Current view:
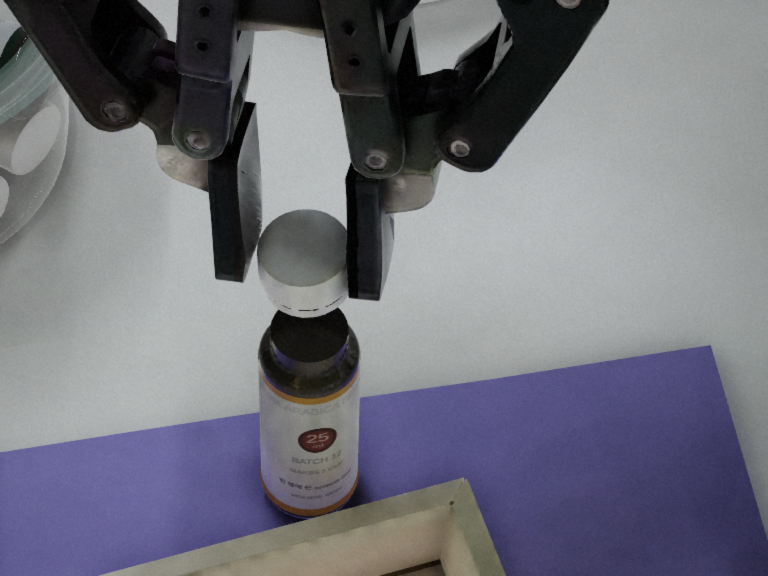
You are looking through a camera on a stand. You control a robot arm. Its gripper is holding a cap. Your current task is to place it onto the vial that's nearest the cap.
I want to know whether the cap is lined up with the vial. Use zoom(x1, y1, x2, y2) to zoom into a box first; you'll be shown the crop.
zoom(240, 210, 420, 390)
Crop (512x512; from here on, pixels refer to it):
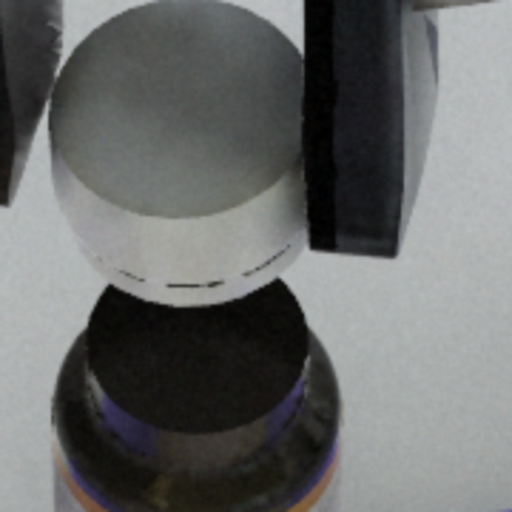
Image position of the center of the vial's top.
[197, 339]
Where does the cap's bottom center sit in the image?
[194, 198]
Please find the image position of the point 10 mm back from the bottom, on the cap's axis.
[185, 130]
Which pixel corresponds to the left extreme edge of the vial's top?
[84, 339]
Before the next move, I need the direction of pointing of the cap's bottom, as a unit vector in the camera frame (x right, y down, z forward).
[0.05, 0.54, 0.84]
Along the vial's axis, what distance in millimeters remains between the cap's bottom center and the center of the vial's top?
17.1 mm
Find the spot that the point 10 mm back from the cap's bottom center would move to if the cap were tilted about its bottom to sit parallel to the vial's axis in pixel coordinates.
[194, 126]
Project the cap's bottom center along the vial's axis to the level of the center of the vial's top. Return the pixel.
[194, 316]
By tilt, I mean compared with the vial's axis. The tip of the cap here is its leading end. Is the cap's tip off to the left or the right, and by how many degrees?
The right, 4°
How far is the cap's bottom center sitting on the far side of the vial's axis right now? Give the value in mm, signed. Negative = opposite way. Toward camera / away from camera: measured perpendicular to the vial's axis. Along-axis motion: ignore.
2.3
